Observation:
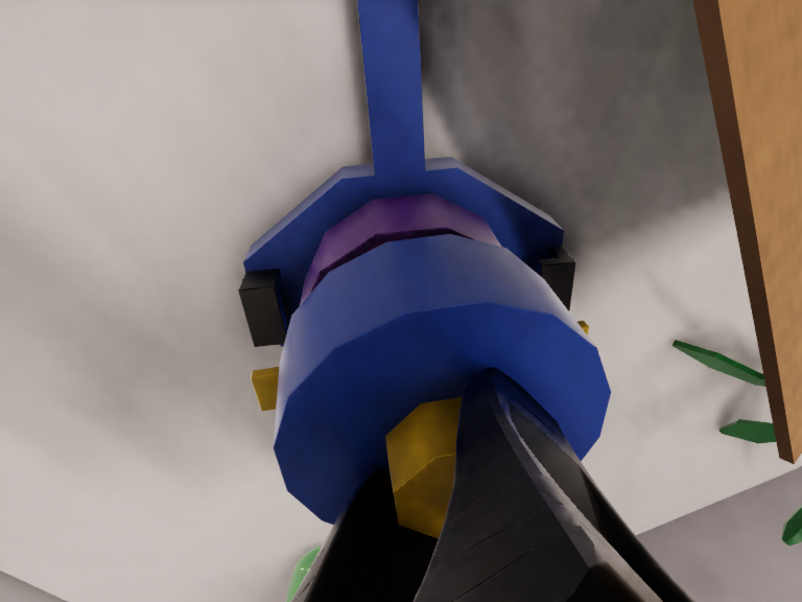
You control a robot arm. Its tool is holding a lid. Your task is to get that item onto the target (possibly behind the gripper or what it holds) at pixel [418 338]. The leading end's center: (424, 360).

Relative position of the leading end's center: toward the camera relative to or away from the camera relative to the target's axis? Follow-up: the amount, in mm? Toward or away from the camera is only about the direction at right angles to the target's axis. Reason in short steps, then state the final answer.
Leading end at (424, 360), target at (418, 338)
Gap along the axis ≈ 6.4 mm
Pushed straight on, it lands at (421, 345)
Its miss has a component of 8.2 px away from the camera
Scale that way ≈ 3.03 px/mm
Offset = 8.2 / 3.03 = 2.7 mm
Answer: 2.7 mm away

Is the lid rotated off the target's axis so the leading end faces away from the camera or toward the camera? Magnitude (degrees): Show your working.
If it were straight, the lid would be seen about 39° from end-on
It's seen about 42° from end-on
Its tail end leans 42 - 39 = 3° away from the camera, so its leading end points toward the camera
Answer: 3 degrees toward

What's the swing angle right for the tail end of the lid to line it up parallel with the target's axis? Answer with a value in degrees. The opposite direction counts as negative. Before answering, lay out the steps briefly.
Leading end at (424, 360)
30 mm back along its center line: (452, 456)
If it were straight, that would be at (442, 452)
The difference has a component of 9.3 px right
At about 4.9 px/mm, that's 9.3 / 4.9 = 1.9 mm
Its tail end leans asin(1.9 / 30) = 4° that way, so its leading end points left
Answer: -4

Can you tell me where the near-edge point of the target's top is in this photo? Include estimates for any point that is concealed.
(396, 229)

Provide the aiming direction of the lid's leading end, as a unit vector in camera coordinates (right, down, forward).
[-0.15, -0.55, 0.82]

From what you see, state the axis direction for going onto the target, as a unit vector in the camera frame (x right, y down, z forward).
[-0.08, -0.52, 0.85]

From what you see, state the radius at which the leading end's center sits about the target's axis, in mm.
2.7
